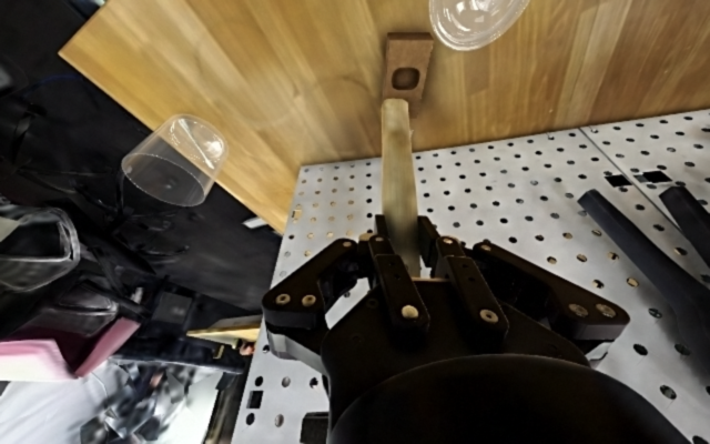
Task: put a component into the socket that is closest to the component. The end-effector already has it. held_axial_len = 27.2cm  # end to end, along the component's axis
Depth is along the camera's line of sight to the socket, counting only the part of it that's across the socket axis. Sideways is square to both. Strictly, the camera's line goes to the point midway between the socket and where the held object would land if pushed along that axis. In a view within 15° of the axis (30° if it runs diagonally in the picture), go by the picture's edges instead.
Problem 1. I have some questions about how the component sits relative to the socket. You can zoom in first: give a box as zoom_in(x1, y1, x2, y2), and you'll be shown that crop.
zoom_in(320, 20, 490, 190)
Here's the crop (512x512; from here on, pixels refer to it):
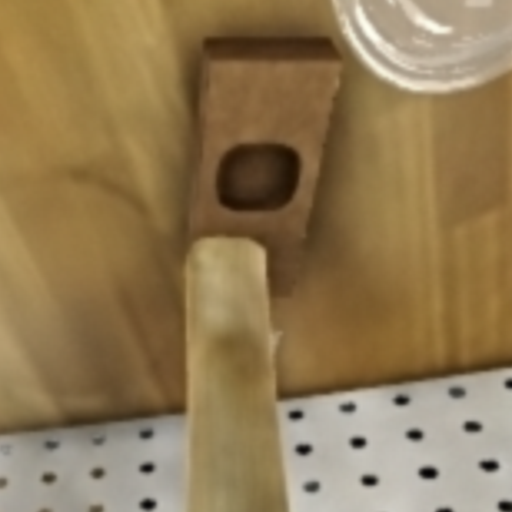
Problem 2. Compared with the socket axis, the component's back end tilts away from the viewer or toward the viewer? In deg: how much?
Away, 9 degrees
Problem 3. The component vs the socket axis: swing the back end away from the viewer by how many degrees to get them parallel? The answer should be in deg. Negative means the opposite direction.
-9
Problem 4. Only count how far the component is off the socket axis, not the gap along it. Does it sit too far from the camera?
Yes.
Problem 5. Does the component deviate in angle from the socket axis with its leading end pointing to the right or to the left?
Right
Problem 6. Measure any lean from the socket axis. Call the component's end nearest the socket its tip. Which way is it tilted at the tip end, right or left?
right
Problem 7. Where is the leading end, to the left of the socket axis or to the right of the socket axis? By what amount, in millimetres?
Left, 17.0 mm
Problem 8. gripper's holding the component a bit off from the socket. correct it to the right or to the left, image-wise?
to the right
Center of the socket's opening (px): (257, 178)
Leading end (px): (224, 261)
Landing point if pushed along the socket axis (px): (217, 220)
